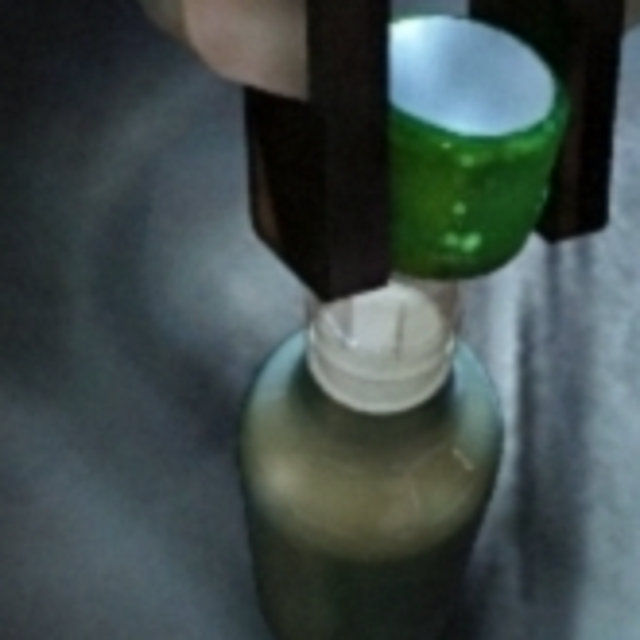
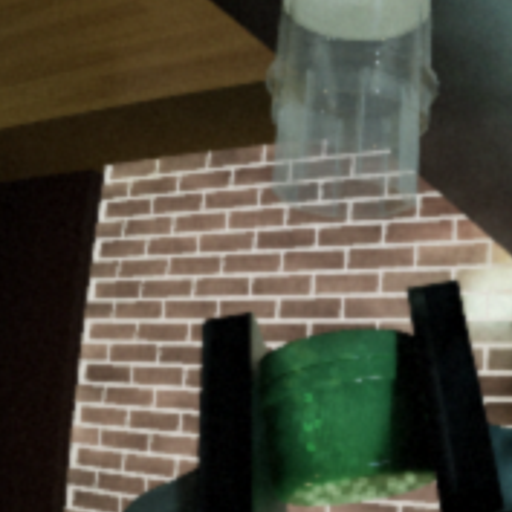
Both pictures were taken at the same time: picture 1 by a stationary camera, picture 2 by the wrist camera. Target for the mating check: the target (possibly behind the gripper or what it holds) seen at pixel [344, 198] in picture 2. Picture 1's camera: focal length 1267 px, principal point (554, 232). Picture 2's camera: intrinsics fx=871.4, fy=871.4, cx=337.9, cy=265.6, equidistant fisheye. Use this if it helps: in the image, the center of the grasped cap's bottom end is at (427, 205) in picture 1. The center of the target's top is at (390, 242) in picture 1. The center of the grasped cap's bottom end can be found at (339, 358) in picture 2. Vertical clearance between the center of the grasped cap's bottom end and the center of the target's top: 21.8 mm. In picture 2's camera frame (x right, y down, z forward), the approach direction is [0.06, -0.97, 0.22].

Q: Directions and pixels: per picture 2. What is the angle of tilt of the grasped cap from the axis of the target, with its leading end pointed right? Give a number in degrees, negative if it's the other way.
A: -11

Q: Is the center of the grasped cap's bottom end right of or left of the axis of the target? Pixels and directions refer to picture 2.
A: right

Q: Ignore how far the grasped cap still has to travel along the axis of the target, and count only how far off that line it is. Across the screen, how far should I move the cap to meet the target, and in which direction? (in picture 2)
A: 0.7 mm to the left

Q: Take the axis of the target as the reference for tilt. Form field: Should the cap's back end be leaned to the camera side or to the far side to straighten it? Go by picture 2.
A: The back end should be leaned 12° to the far side.

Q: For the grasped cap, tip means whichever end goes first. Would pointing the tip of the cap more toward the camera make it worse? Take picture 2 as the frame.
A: No

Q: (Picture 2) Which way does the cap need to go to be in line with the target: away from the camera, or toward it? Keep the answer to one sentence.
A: It needs to go toward the camera.
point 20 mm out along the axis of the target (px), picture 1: (398, 158)
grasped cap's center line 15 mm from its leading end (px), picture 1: (453, 108)
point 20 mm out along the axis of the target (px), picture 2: (336, 337)
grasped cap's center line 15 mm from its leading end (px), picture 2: (354, 457)
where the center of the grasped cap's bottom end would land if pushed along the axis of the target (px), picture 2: (348, 215)
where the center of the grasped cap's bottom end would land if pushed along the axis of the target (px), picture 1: (415, 293)

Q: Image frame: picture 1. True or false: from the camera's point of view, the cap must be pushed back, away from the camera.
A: True

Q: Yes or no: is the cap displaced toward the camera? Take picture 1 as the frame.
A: Yes

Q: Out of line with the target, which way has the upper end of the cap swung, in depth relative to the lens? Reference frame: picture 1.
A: Away from the lens

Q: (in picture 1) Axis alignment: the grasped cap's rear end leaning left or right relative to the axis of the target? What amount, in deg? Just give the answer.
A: right, 6°

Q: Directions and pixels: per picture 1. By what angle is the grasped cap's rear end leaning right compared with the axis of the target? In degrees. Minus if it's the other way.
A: 6
